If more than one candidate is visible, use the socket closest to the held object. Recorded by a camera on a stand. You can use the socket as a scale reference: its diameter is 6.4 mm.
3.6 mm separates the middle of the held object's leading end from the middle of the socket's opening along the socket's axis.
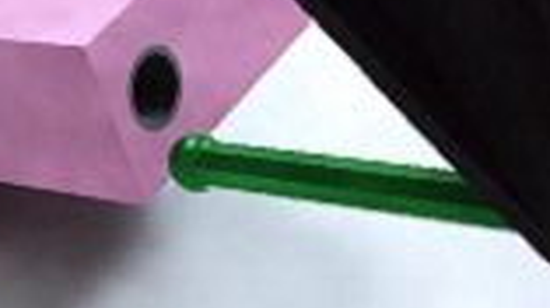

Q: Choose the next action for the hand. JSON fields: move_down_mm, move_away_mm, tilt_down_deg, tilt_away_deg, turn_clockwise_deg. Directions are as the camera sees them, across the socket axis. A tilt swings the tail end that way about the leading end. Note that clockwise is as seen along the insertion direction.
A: {"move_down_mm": -6.3, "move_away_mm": 0.6, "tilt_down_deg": 0, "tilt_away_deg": 1, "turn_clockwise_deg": 0}
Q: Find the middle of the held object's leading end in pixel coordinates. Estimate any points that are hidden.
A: (174, 159)
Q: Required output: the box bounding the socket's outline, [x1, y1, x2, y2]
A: [133, 53, 177, 123]
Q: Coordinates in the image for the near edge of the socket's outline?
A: (133, 84)
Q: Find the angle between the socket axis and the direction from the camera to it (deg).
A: 50°
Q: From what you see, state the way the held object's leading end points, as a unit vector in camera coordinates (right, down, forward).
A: [-0.70, 0.03, 0.72]
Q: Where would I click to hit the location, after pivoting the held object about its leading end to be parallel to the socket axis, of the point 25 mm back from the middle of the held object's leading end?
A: (414, 193)
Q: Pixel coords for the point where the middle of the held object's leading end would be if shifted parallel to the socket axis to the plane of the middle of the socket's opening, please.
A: (144, 155)
